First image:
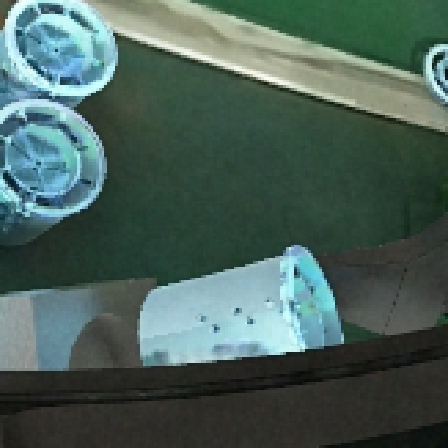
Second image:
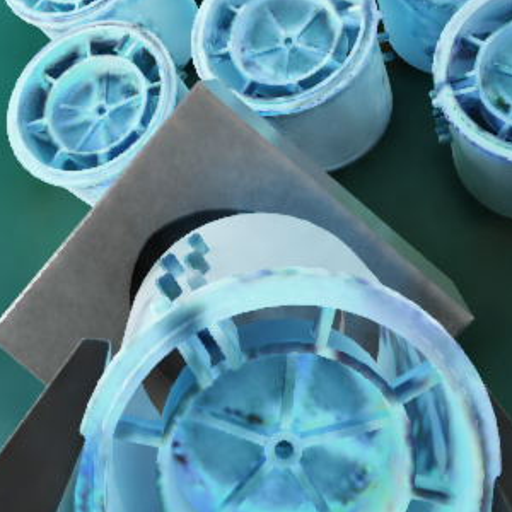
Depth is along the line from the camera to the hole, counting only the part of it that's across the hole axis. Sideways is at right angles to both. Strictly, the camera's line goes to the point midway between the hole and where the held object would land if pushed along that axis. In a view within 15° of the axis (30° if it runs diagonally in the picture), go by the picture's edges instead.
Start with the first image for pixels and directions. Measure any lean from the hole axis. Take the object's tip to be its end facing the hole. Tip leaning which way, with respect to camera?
Toward the camera.
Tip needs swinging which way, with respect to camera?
Away from the camera.
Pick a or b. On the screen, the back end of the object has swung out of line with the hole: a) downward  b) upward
b
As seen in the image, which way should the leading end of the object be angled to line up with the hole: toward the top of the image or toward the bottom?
top
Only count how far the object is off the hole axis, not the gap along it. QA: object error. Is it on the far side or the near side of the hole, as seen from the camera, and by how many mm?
Far side, 2 mm
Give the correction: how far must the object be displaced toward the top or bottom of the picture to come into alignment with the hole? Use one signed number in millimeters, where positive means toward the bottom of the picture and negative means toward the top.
+10 mm
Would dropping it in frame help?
Yes
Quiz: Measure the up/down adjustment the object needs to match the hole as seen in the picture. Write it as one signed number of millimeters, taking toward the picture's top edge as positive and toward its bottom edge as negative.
-10 mm
